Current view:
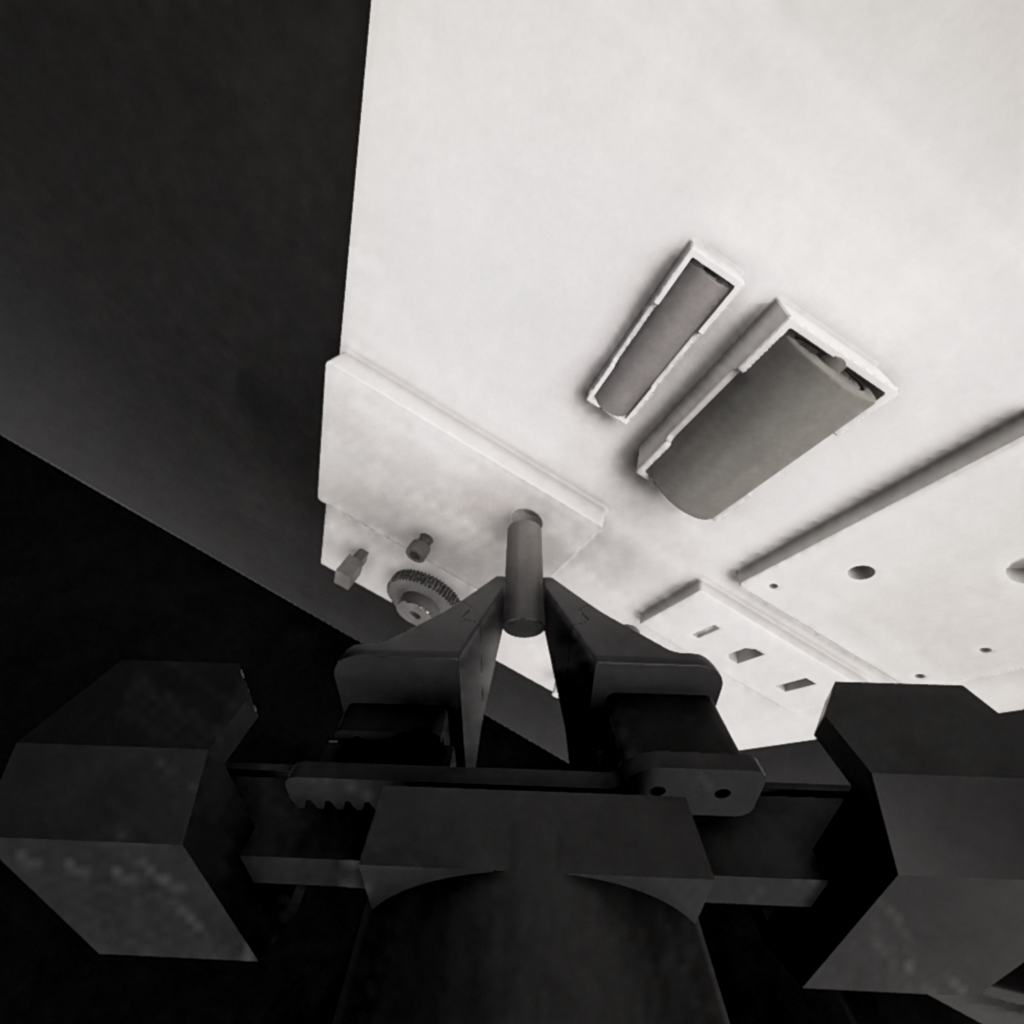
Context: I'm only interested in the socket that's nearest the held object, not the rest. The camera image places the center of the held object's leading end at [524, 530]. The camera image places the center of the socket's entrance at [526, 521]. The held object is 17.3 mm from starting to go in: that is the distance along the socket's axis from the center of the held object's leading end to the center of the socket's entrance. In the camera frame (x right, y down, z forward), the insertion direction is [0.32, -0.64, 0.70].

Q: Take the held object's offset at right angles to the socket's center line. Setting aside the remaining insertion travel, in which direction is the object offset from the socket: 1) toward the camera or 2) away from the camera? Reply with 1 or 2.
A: 1
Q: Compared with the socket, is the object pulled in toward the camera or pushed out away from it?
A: Pulled in
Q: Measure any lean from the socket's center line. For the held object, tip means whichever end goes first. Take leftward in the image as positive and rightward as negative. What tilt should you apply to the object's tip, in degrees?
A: -17°
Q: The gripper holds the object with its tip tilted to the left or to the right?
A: The tip is tilted to the left.
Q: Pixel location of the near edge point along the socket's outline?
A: [531, 510]
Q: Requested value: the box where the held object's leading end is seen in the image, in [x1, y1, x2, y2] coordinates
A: [507, 518, 541, 541]
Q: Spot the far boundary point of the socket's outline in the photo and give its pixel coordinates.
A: [522, 531]
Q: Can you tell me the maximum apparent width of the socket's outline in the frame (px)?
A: 32
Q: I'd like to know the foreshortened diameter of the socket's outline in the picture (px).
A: 22
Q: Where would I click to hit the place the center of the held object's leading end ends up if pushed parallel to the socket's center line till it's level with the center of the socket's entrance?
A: [534, 507]
